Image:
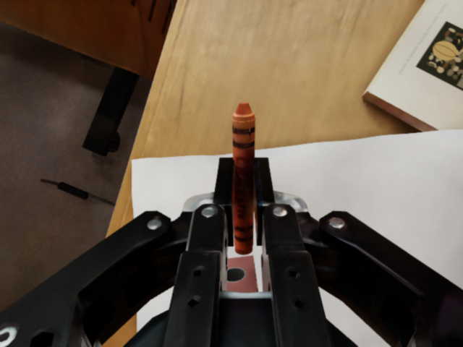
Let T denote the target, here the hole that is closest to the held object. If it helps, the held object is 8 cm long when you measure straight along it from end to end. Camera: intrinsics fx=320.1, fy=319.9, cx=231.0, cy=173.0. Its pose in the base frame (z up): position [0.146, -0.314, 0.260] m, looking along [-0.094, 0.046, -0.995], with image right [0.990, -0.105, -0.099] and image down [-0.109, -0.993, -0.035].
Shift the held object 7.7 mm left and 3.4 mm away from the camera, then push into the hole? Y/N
No. Swing the held object's rear end 6.8° left, pivoting on its leading end. Then make that move, and slide it straight in.
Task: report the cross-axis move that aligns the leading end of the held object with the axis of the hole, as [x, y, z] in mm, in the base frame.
[-8.0, 1.1, -2.1]
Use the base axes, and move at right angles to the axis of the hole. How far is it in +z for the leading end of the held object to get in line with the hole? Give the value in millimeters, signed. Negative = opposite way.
-2.1
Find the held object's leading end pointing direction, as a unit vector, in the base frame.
[-0.12, -0.87, -0.48]
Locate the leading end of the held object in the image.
(243, 250)
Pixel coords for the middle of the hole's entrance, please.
(233, 274)
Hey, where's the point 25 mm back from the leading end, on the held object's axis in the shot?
(243, 211)
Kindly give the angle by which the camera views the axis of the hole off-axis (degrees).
46.4
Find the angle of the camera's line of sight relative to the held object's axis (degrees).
49.6
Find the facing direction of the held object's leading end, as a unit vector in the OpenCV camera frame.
[0.02, 0.89, 0.45]
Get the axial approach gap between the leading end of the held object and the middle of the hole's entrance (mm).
18.7
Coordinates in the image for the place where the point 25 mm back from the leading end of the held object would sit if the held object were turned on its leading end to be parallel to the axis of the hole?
(237, 212)
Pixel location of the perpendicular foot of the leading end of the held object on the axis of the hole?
(229, 249)
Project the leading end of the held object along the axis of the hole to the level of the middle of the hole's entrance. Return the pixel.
(247, 276)
